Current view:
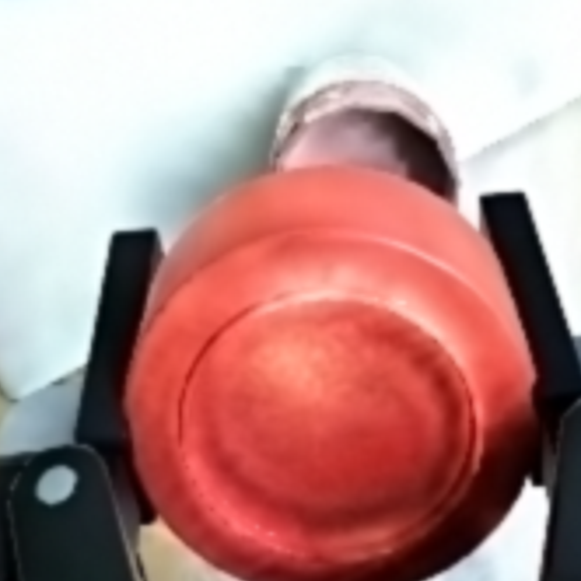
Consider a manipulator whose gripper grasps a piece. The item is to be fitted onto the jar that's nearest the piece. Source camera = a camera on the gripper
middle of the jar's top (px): x=366, y=196
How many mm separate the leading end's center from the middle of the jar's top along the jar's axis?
Unclear from nearly end-on: roughly 87 to 114 mm. A look from the side would settle it.
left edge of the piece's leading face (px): x=144, y=339
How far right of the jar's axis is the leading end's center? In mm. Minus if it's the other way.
-9.1
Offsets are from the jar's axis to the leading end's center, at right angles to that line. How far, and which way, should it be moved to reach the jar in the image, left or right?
9.1 mm right
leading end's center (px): x=330, y=341
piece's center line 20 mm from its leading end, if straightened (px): x=330, y=402
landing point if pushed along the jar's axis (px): x=331, y=176
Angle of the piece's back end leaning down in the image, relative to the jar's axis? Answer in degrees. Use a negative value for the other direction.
10
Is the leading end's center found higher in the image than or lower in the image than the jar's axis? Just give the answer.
higher
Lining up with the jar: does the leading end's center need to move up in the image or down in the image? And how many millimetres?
down, 5.2 mm
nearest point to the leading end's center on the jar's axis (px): x=392, y=376
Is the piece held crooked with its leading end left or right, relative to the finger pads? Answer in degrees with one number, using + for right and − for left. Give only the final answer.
1
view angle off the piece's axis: 31 degrees
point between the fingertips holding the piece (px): x=324, y=238
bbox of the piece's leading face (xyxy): [144, 164, 518, 505]
